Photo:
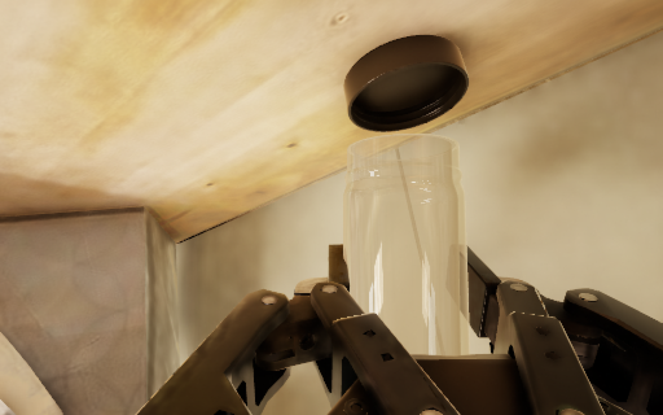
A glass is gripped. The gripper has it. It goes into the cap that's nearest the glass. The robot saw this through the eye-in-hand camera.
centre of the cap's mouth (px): (407,102)
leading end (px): (401,148)
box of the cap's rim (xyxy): [351, 64, 466, 131]
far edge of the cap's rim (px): (412,127)
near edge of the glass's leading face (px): (394,133)
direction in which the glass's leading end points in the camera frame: [0.00, -1.00, 0.09]
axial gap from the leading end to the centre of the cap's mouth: 19.8 mm
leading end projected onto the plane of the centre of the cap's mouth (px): (391,106)

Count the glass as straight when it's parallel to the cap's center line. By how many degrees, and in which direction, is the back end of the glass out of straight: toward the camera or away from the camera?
9°, away from the camera

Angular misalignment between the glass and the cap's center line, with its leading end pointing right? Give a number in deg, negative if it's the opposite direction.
12

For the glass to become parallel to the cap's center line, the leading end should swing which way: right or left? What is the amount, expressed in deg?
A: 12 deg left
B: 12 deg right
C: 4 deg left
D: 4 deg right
A
